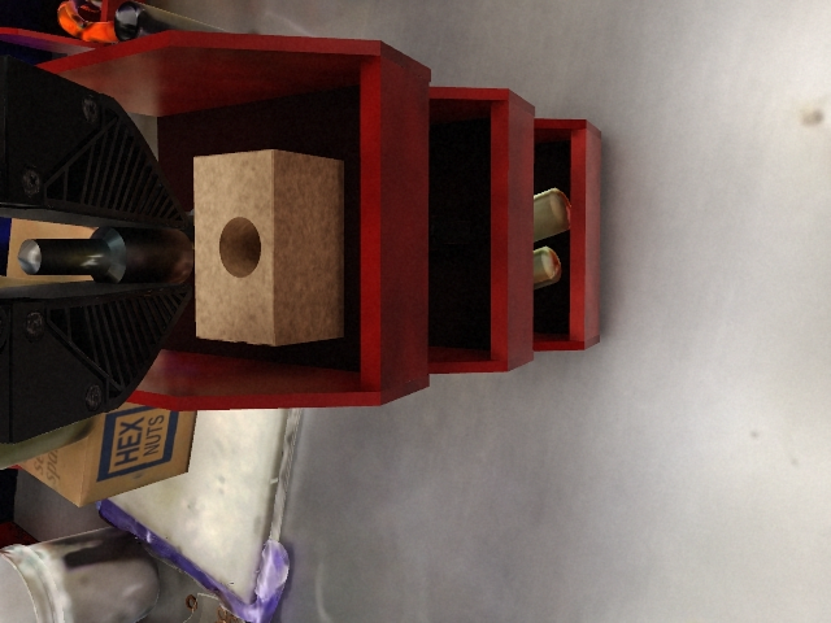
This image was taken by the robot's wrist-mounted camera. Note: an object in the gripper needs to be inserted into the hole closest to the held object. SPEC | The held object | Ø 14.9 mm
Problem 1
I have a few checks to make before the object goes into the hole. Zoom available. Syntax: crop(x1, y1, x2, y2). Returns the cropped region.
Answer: crop(0, 0, 470, 470)
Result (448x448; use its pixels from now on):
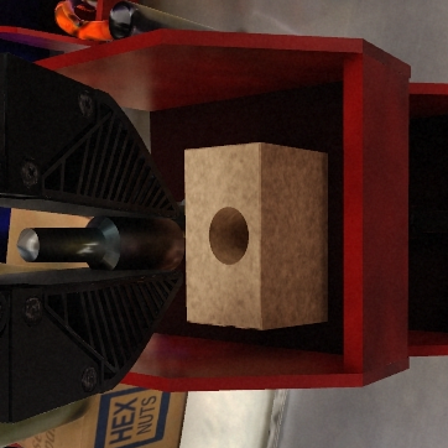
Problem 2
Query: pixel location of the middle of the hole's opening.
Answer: [228, 236]
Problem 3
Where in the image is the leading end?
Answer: [165, 244]
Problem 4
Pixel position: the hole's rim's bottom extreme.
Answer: [228, 265]
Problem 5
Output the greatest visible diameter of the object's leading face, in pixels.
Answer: 53
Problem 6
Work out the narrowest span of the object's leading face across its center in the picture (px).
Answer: 38
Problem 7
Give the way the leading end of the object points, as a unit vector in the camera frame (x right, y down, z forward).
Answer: [0.49, -0.06, 0.87]
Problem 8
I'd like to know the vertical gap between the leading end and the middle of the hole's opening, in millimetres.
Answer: 27
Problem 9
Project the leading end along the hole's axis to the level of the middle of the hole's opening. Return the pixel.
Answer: [238, 244]
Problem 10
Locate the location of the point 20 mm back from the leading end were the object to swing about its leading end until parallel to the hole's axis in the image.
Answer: [101, 244]
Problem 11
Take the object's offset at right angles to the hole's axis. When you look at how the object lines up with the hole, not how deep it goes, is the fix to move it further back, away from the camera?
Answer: Yes
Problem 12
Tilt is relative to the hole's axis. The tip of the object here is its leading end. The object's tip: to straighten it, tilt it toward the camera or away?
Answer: Toward, by 6°.
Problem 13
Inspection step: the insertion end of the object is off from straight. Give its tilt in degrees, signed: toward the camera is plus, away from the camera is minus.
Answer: -6°
